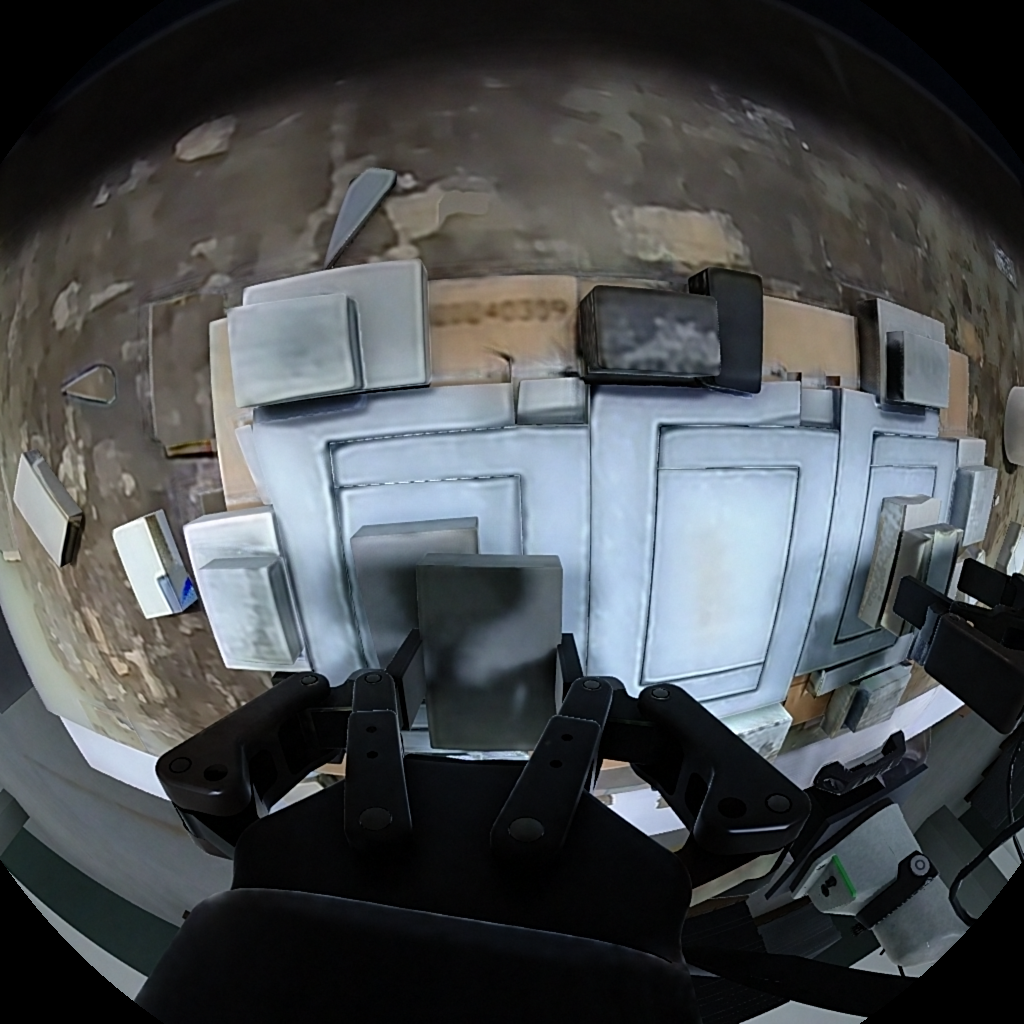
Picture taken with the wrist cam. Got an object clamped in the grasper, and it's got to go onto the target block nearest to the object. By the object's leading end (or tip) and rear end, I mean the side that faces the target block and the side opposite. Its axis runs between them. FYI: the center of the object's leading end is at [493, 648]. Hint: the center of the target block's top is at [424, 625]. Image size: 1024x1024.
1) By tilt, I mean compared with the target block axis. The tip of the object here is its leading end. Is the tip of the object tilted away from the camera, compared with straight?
Yes
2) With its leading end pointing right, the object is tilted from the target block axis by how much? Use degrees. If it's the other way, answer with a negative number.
+5
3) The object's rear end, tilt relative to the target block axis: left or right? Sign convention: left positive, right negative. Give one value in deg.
+5
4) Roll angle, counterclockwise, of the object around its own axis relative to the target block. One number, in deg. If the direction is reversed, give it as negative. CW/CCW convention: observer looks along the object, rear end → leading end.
-3
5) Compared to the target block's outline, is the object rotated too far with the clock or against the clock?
with
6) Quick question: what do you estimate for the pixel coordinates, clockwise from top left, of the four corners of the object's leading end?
[425, 552], [560, 553], [553, 726], [438, 723]
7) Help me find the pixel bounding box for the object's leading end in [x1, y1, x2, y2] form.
[425, 552, 560, 726]
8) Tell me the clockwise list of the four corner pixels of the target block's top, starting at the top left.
[348, 535], [477, 527], [492, 698], [383, 700]
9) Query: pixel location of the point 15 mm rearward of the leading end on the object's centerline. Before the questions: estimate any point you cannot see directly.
[491, 666]
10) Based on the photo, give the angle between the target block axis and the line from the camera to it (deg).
32°
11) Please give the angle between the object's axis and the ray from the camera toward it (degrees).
27°
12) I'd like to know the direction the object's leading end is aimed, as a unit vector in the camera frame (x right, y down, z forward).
[0.03, -0.15, 0.99]
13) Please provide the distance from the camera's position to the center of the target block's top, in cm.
18.1 cm
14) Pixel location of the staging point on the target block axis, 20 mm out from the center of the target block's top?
[416, 651]
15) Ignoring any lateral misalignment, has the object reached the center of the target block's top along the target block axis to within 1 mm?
no
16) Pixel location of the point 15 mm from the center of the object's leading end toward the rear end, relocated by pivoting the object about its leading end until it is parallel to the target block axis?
[494, 670]
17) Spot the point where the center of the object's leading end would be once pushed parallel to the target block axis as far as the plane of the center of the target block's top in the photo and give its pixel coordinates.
[493, 633]
